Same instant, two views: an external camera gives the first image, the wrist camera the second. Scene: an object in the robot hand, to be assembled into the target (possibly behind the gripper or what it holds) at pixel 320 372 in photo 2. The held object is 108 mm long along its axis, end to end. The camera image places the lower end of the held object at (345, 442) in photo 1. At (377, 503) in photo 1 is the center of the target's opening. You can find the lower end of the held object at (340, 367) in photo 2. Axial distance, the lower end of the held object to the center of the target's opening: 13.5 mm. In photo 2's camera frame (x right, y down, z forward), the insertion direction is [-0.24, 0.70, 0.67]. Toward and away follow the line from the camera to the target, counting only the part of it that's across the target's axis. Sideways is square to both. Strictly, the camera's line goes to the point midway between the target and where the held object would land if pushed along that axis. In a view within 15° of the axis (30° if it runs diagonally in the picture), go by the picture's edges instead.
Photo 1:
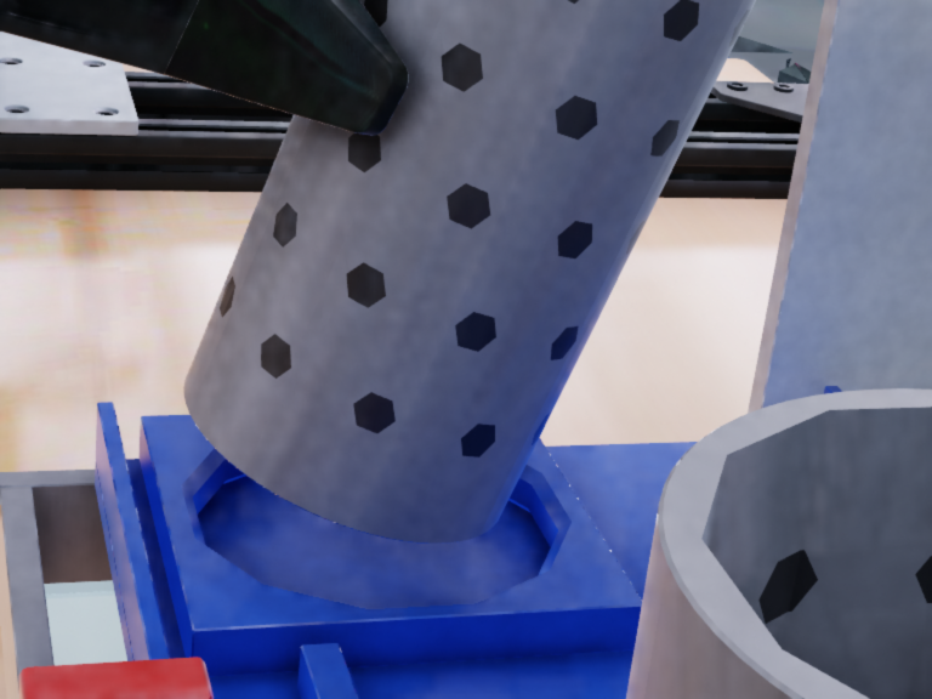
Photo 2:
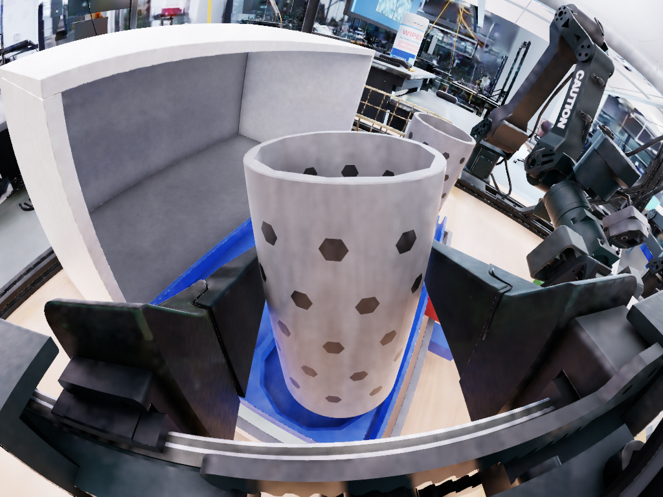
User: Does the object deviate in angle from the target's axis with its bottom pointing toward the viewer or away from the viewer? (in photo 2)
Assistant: Toward
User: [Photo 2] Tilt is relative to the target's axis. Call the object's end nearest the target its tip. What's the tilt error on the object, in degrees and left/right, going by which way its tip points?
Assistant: 17° right
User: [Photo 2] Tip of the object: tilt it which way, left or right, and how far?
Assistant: 17° to the left
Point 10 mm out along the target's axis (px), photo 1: (382, 453)
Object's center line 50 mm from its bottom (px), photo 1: (462, 183)
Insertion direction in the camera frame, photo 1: [-0.11, 0.90, 0.41]
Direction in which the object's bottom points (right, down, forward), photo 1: [-0.40, 0.84, 0.36]
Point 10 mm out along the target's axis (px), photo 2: (324, 366)
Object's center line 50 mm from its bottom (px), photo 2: (342, 298)
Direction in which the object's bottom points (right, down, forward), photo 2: [0.00, 0.83, 0.55]
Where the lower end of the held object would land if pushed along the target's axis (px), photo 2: (333, 376)
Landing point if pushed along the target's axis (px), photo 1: (339, 511)
